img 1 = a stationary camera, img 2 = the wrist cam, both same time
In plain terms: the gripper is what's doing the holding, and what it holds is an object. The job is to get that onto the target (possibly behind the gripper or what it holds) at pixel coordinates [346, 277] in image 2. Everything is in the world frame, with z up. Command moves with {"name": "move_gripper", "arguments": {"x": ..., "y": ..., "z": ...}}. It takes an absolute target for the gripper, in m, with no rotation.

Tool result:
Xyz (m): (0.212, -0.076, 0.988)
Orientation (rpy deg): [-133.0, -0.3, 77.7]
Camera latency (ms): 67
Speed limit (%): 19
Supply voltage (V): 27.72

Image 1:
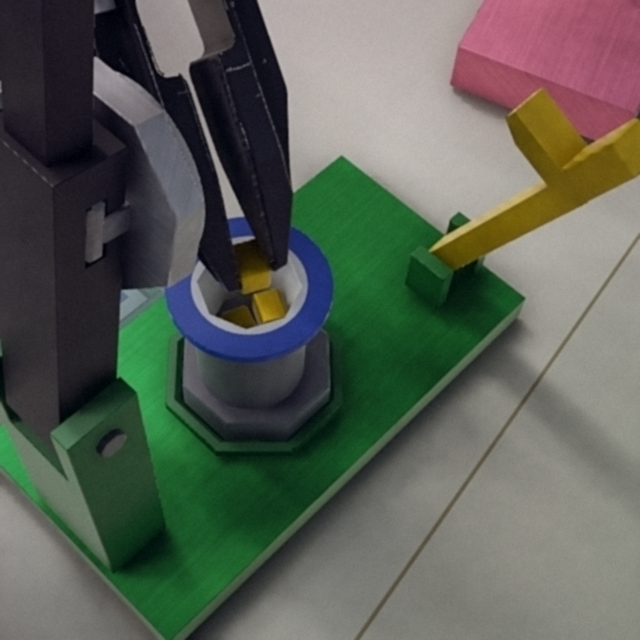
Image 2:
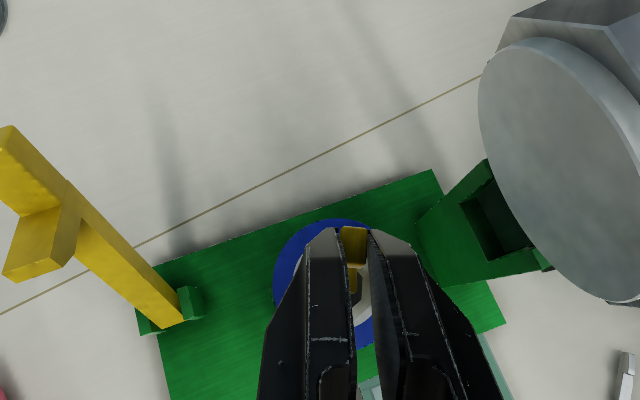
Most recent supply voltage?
27.72 V
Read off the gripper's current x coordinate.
0.212 m
